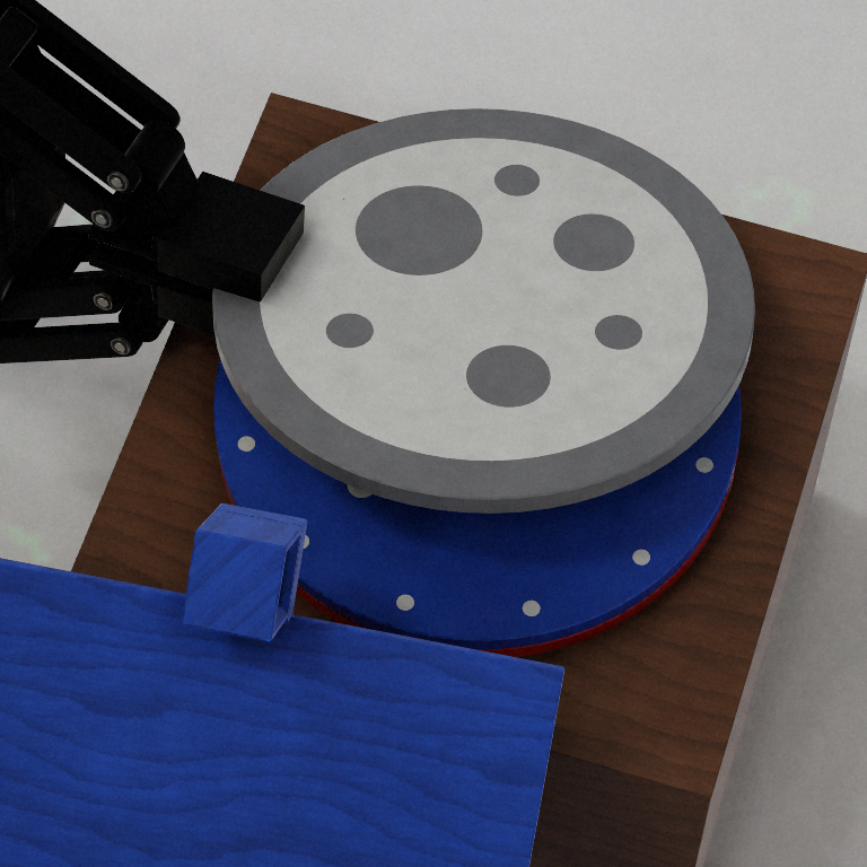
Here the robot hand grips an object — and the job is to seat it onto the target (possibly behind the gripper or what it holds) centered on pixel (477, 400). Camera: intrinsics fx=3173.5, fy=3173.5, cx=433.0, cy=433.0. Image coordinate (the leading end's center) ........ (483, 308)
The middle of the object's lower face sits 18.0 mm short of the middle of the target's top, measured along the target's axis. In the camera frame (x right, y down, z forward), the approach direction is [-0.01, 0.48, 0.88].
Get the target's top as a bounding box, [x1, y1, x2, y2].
[213, 180, 742, 640]
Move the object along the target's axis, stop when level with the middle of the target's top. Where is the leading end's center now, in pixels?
(480, 361)
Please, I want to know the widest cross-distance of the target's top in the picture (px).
529 px
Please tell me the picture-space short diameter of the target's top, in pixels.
458 px
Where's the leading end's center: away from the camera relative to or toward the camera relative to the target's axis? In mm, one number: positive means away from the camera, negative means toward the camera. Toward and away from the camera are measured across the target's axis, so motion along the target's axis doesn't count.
8.0
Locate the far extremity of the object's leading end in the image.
(492, 124)
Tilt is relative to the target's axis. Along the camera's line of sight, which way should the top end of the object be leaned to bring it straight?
Toward the camera
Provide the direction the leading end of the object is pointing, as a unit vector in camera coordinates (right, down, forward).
[-0.01, 0.66, 0.75]
